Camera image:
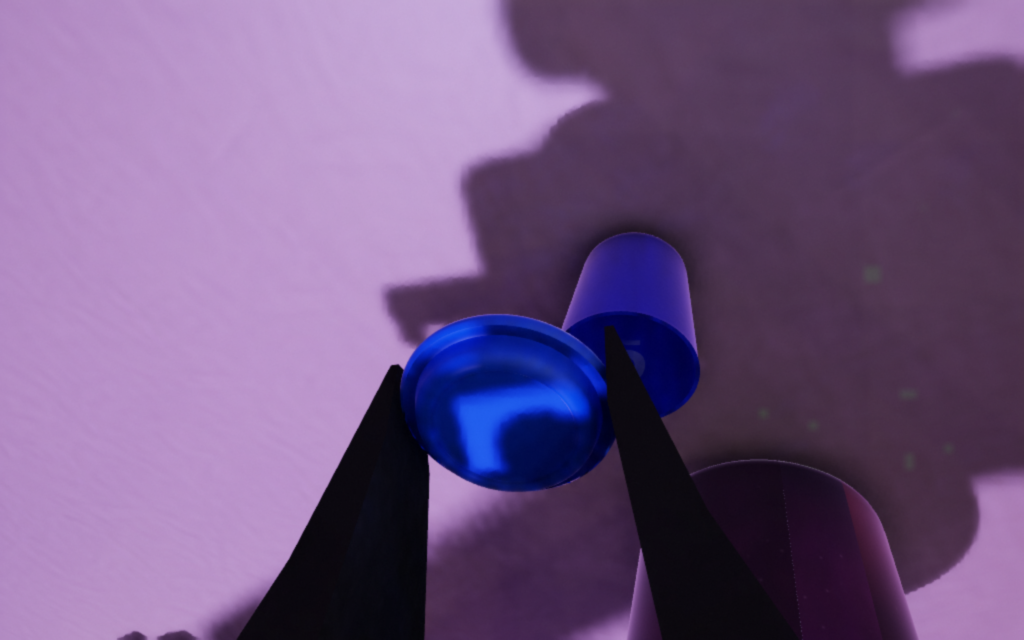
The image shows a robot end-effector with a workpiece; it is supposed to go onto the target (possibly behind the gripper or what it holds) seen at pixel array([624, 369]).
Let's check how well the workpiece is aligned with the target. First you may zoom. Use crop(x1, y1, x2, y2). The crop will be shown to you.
crop(220, 60, 750, 590)
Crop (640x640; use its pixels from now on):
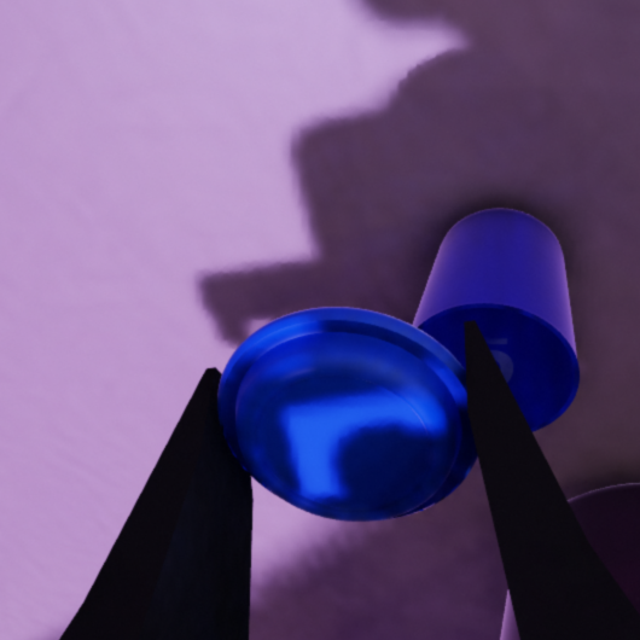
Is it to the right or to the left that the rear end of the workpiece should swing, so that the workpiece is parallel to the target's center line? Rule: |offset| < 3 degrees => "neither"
neither
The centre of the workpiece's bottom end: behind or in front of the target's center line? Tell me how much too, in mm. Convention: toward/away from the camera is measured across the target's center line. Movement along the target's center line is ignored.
in front, 13.0 mm
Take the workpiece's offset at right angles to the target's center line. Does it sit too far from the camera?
No.
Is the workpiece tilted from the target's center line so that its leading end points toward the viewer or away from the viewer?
away
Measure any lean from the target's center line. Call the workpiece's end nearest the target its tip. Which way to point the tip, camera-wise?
Toward the camera.
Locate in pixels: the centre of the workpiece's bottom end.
(350, 414)
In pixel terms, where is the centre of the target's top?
(488, 374)
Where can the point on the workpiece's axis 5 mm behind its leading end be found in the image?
(344, 436)
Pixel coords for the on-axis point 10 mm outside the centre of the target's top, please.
(484, 414)
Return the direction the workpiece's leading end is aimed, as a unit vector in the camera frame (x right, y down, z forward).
[0.15, -0.55, 0.82]
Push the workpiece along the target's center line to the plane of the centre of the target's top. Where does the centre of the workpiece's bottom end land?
(380, 295)
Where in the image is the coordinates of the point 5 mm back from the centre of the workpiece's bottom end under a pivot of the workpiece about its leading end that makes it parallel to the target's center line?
(343, 438)
